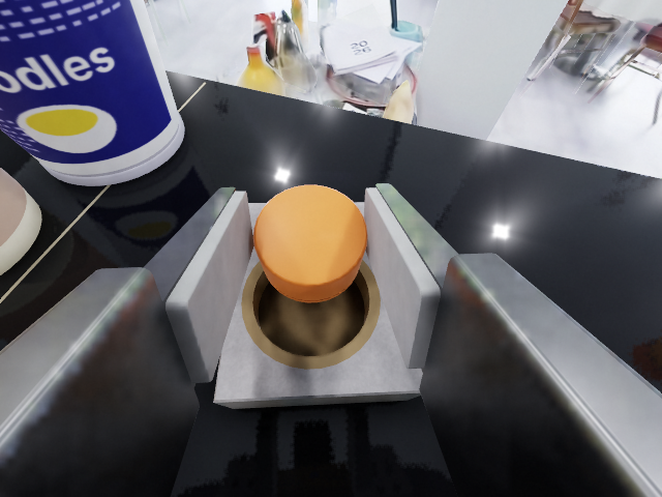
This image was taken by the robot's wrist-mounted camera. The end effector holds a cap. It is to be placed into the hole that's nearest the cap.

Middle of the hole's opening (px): (311, 296)
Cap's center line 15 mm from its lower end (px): (311, 234)
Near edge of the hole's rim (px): (312, 356)
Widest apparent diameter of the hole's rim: 117 px
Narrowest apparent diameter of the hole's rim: 109 px
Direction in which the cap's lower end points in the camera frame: [-0.05, 0.40, 0.92]
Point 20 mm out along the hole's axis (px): (311, 266)
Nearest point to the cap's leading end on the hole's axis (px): (311, 290)
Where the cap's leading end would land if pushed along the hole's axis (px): (311, 261)

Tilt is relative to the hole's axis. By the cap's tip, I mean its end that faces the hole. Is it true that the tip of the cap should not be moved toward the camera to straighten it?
No

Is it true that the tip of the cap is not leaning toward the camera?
Yes

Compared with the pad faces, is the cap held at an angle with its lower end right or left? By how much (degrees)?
0 deg

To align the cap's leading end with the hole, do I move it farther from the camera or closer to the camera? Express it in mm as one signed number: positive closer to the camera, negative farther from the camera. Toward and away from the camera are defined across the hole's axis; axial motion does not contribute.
+12.7

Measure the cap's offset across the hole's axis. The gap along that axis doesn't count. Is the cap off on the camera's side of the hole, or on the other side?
the other side
